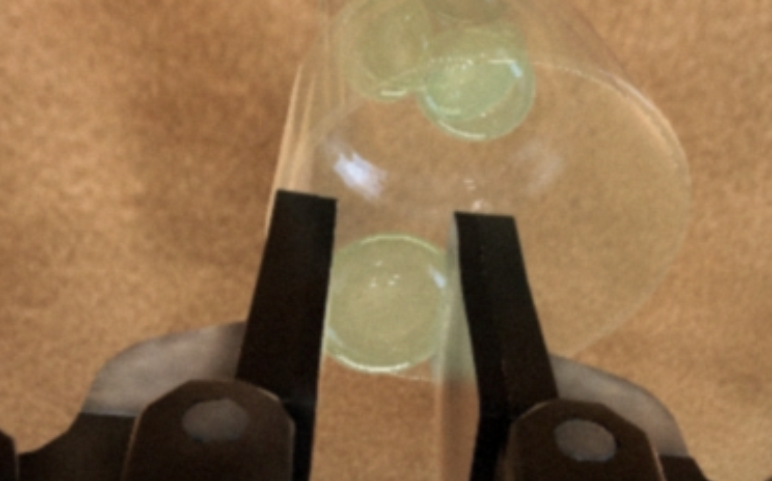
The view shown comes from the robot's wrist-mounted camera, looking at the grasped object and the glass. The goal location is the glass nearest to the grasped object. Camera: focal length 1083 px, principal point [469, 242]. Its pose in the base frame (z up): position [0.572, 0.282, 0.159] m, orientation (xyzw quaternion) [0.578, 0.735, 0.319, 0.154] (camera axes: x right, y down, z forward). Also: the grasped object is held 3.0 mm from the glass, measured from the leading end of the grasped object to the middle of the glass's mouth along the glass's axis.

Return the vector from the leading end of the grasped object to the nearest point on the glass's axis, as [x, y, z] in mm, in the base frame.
[-7.3, 10.7, 0.0]
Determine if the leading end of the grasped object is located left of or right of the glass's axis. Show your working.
Leading end at [384, 288], glass at [483, 238]
Gap along the axis ≈ 3.0 mm
Pushed straight in, it lands at [382, 272]
Its miss has a component of 105.2 px left
Scale that way ≈ 8.26 px/mm
Offset = 105.2 / 8.26 = 12.7 mm
Final answer: left
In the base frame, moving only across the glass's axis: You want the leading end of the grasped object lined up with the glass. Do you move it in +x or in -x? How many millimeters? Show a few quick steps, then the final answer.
Move right ≈ 12.7 mm, along [-0.39, 0.92, 0.00]
Move away from the camera ≈ -2.6 mm, along [0.92, 0.39, 0.00]
x: 12.7 × -0.39 + -2.6 × 0.92 = -7.3 mm
Final answer: -x, 7.3 mm
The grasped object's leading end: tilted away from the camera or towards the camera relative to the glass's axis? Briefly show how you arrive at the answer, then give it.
If it were straight, the grasped object would be seen about 43° from end-on
It's seen about 32° from end-on
Its rear end leans 43 - 32 = 11° towards the camera, so its leading end points away from the camera
Final answer: away
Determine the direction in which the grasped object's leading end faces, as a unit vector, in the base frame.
[0.17, 0.07, -0.98]
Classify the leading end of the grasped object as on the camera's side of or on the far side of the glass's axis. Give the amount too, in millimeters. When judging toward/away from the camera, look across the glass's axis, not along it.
far side, 2.6 mm
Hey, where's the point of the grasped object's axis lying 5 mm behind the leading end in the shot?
[386, 311]
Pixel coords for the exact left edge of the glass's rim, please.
[284, 273]
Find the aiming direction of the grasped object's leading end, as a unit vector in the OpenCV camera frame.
[-0.12, -0.50, 0.86]
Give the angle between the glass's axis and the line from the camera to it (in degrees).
41°
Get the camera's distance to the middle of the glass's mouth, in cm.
13.1 cm
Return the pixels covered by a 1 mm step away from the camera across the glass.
6.2
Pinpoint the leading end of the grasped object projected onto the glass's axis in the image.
[487, 254]
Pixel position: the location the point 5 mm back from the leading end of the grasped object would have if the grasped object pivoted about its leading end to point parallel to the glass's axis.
[388, 318]
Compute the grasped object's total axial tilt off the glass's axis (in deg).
11°
